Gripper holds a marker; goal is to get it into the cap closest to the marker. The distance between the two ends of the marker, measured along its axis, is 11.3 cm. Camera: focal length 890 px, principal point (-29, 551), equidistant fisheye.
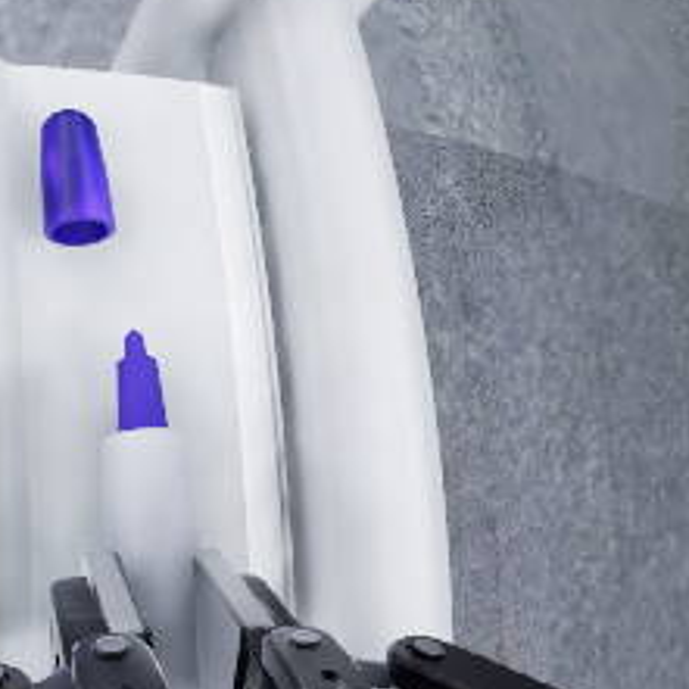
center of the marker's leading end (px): (132, 327)
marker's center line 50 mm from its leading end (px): (156, 581)
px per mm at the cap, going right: 4.8
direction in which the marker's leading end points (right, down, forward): [-0.06, -0.99, 0.08]
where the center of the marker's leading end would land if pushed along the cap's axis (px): (120, 222)
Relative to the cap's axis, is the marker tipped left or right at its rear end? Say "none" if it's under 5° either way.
none
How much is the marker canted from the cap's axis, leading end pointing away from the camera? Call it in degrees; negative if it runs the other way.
-1
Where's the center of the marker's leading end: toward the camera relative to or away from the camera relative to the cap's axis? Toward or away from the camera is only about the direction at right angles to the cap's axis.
toward
